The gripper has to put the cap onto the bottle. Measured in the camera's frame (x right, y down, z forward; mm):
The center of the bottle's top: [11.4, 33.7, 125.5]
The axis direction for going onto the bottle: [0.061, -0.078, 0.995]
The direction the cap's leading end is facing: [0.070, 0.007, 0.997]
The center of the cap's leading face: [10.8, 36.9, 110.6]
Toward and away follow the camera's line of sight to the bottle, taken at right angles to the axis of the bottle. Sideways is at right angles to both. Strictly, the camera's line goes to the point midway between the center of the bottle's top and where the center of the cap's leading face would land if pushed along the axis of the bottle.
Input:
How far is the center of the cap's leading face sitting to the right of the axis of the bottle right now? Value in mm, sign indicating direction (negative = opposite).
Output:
0
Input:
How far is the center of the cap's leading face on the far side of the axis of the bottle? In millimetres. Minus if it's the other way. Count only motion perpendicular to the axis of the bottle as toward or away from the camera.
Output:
2
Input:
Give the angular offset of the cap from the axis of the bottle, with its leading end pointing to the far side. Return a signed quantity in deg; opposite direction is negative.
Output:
5
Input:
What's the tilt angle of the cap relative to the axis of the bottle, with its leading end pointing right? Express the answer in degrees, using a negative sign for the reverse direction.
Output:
0
